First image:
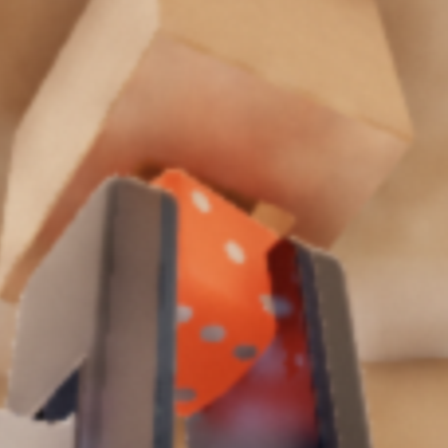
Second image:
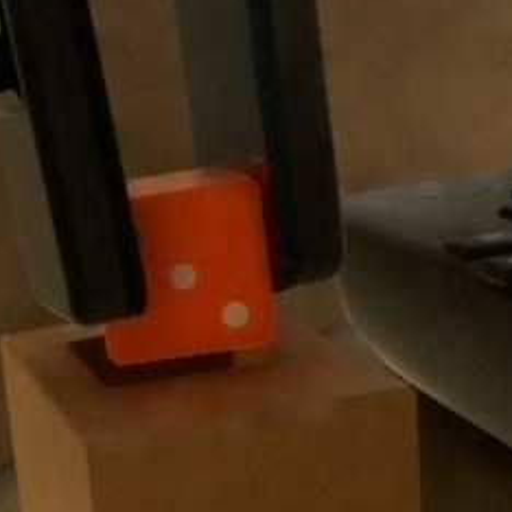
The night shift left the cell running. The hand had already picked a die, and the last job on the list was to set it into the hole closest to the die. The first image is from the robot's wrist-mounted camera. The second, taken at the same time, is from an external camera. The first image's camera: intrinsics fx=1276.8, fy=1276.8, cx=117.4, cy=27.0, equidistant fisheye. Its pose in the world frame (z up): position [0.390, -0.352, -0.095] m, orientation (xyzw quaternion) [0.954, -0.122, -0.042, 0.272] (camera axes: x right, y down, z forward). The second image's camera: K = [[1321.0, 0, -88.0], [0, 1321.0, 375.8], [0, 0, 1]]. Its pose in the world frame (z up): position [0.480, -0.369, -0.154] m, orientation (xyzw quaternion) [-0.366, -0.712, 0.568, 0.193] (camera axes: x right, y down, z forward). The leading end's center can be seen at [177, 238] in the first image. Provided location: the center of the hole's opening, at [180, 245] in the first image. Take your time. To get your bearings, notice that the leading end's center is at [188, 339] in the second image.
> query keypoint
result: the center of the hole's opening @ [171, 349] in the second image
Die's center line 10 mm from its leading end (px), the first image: [180, 313]
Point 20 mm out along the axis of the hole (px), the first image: [186, 392]
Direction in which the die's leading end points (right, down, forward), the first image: [0.01, -0.58, 0.82]
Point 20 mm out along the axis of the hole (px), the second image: [152, 144]
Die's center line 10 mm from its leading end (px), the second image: [174, 237]
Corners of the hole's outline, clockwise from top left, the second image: [62, 342], [226, 314], [294, 356], [107, 389]
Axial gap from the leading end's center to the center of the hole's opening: 1.2 mm
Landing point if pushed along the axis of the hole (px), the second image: [189, 351]
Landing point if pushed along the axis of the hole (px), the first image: [176, 231]
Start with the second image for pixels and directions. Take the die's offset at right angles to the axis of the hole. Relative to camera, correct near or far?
Far
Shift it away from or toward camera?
Away
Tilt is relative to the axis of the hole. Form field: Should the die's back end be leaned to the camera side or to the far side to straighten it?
The back end should be leaned 2.2° to the camera side.
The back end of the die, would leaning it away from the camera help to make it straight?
No
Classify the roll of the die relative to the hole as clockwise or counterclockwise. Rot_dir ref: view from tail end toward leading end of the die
Clockwise
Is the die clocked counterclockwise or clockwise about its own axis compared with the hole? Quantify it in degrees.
14.2 degrees clockwise
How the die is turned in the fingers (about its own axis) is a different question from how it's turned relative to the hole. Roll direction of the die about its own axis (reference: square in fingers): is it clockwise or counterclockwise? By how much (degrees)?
13.0 degrees clockwise
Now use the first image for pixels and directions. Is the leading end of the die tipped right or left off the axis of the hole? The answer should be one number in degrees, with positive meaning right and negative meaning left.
-0.2
